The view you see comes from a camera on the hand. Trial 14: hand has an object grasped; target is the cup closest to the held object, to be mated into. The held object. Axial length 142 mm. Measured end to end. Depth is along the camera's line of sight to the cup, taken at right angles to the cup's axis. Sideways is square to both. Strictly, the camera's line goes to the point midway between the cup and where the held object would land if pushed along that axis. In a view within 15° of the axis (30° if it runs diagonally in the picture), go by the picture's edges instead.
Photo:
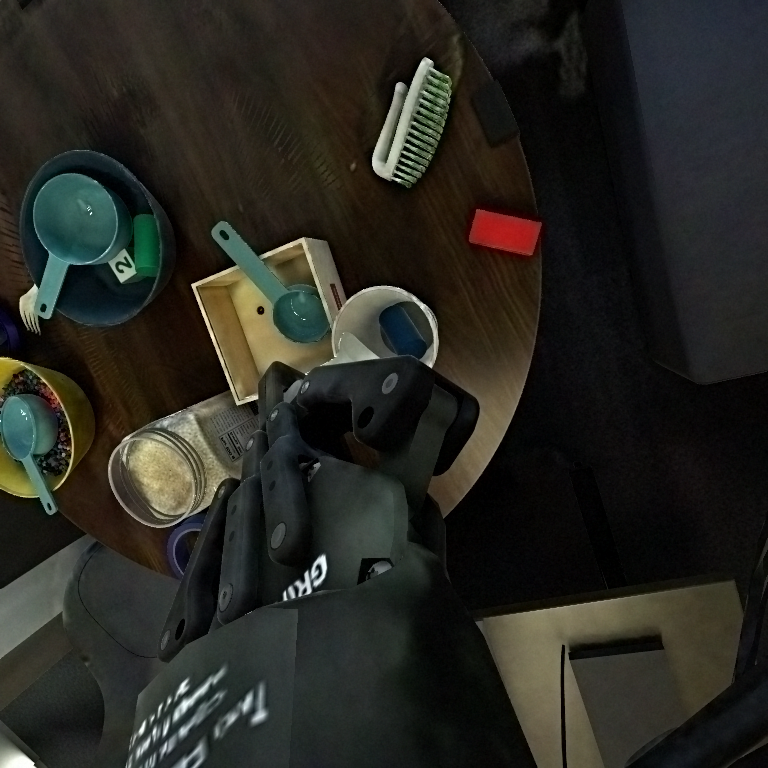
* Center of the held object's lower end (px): (368, 350)
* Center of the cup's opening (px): (383, 341)
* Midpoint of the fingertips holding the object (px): (286, 380)
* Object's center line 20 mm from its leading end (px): (360, 354)
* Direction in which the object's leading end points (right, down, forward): [0.23, -0.22, 0.95]

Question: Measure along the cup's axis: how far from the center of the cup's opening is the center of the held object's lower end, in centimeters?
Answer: Hard to tell at this size: roughly 3.8 to 7.7 cm. A closer look would help.
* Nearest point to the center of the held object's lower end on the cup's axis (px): (362, 352)

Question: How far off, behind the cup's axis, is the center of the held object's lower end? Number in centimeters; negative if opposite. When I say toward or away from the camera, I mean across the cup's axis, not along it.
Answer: -0.4

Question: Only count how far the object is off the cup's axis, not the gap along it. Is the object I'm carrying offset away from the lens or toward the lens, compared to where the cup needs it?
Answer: It's offset toward the lens.

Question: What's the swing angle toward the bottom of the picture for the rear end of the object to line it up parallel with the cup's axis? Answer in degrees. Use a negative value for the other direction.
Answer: 0

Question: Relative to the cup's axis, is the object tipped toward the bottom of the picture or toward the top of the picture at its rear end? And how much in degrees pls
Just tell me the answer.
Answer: 0 deg
